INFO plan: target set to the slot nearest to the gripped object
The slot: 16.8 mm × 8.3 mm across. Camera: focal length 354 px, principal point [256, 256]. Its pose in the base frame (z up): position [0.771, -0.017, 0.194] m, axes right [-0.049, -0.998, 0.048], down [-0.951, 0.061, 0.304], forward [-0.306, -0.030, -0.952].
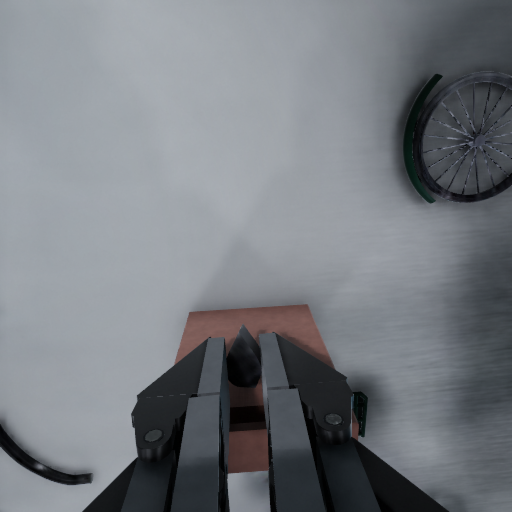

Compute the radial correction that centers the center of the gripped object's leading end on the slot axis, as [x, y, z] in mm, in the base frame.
[0.0, 0.0, 9.3]

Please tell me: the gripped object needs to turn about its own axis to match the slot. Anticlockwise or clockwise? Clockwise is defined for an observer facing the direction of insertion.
anticlockwise

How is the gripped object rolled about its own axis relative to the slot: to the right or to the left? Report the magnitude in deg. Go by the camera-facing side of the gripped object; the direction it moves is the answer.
left, 16.0 degrees

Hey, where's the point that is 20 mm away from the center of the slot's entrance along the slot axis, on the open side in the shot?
[243, 367]

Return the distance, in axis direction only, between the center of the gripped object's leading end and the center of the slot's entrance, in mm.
6.6 mm

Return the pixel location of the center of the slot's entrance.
[246, 414]

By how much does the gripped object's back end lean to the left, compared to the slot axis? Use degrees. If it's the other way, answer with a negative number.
-1.0

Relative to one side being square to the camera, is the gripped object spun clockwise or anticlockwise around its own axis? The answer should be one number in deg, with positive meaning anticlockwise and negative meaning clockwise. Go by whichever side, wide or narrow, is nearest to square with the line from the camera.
-16.7

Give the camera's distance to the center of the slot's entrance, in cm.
14.2 cm

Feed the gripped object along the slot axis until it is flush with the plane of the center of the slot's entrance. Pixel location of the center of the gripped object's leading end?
[246, 397]

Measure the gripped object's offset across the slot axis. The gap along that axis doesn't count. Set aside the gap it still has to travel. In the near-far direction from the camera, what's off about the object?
It's too far from the camera.

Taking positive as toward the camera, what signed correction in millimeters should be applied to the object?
+9.2 mm

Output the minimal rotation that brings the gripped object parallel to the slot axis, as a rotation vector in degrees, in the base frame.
[0, 5, 1]

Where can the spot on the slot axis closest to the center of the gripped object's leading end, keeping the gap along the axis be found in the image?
[245, 399]

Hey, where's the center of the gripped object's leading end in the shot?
[245, 382]

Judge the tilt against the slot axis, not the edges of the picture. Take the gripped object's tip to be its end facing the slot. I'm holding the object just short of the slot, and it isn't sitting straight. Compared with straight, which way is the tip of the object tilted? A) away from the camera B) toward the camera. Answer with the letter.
A

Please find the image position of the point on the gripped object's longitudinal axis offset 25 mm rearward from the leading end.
[242, 328]

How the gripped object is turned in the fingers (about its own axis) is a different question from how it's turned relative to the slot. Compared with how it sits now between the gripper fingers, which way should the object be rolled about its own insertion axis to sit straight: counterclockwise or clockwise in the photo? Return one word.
counterclockwise

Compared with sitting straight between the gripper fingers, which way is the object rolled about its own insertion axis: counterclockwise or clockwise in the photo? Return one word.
clockwise
